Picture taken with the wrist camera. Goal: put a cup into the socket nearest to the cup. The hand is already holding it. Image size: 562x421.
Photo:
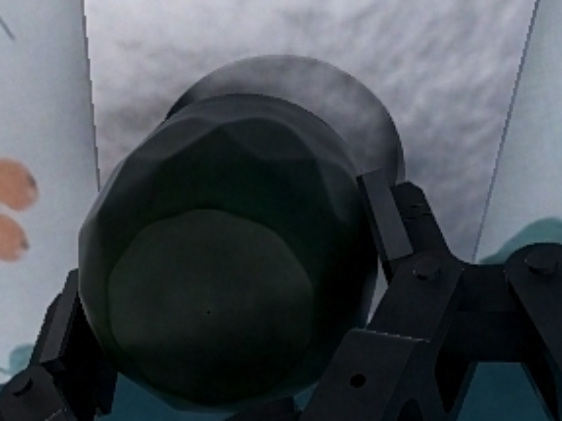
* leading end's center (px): (243,222)
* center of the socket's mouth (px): (275,185)
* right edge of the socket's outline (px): (404,187)
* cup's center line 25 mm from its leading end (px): (233,247)
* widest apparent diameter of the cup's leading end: 250 px
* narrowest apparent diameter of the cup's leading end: 239 px
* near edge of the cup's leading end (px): (247,92)
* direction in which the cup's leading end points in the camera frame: [0.12, -0.34, 0.93]
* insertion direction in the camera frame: [0.05, -0.49, 0.87]
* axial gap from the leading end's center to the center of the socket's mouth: 9.5 mm
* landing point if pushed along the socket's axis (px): (244,209)
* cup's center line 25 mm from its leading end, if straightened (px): (240,261)

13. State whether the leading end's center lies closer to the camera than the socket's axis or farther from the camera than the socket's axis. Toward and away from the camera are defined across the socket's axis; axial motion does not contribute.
farther

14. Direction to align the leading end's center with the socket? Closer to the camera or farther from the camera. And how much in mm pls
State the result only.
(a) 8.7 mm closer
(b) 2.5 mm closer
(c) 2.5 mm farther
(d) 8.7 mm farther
a

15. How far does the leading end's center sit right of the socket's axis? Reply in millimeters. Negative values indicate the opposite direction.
-9.9

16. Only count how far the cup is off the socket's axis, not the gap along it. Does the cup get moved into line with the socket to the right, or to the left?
right

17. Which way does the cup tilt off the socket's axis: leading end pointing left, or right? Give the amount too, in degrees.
4° right

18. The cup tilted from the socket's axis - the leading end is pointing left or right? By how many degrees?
4° right

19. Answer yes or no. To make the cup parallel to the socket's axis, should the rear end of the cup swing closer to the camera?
no
